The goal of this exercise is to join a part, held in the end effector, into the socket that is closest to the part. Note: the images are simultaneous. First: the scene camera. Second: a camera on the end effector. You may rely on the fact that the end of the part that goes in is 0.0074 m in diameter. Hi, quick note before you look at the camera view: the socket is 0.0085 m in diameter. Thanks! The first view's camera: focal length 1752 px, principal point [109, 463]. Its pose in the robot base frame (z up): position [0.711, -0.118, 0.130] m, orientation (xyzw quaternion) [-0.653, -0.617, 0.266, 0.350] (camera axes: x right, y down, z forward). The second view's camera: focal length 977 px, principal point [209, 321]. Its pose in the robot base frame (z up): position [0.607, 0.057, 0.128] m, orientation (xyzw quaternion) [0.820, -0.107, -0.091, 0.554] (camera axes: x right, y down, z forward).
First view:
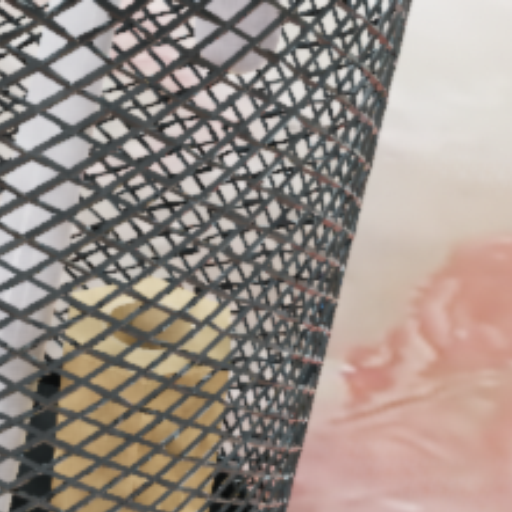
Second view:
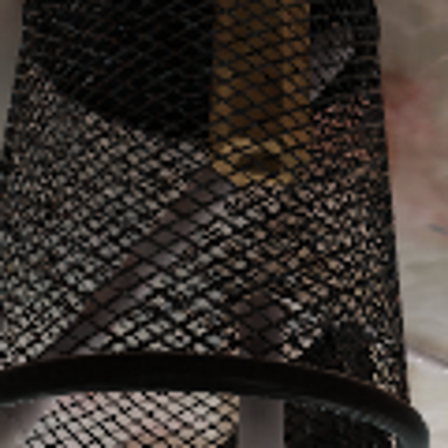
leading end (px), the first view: [236, 70]
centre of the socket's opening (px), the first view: [149, 325]
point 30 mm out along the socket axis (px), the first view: [183, 38]
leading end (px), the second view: [260, 293]
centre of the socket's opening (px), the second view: [259, 162]
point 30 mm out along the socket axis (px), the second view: [257, 316]
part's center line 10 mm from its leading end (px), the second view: [260, 352]
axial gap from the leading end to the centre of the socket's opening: 28.0 mm
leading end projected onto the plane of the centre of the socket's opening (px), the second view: [262, 148]
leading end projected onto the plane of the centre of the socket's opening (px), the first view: [199, 335]

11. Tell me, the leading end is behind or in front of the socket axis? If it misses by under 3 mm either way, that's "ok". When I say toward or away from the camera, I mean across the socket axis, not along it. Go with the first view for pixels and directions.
ok

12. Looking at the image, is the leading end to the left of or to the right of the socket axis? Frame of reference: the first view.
right

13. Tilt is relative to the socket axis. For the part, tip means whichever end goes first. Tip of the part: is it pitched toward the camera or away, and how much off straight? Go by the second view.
Toward, 5.6°
